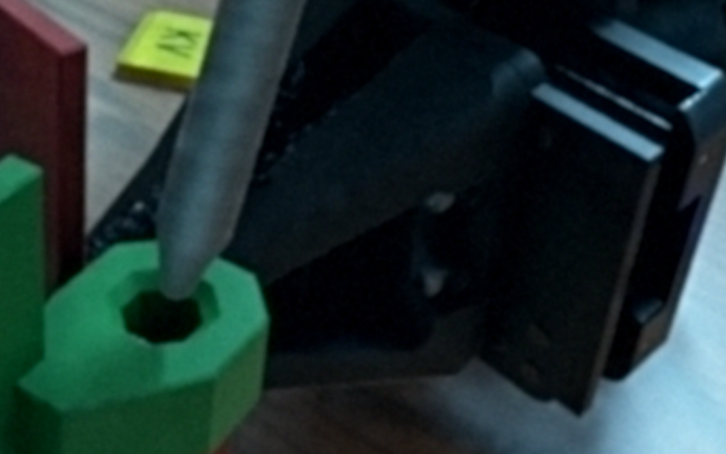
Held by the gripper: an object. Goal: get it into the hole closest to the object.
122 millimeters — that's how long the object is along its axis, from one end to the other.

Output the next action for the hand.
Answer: Swing the object's upper end 11.7° to the left and 14.4° toward the viewer, pivoting on its lower end. Move the object 0.8 mm to the left and 3.0 mm away from the viewer. Then push it straight in.
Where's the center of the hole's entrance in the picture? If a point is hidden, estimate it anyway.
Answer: (162, 305)
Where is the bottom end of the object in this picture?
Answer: (173, 294)
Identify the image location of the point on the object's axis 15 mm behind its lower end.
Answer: (224, 121)
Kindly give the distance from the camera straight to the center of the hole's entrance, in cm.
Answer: 9.7 cm
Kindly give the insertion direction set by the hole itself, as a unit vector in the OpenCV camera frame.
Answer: [-0.12, 0.83, 0.55]
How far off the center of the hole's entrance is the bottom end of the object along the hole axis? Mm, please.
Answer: 3.9 mm
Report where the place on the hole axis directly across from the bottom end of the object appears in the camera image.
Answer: (164, 268)
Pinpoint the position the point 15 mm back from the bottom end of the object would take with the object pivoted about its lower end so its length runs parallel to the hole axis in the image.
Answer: (183, 137)
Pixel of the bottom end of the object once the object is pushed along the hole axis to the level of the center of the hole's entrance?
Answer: (170, 330)
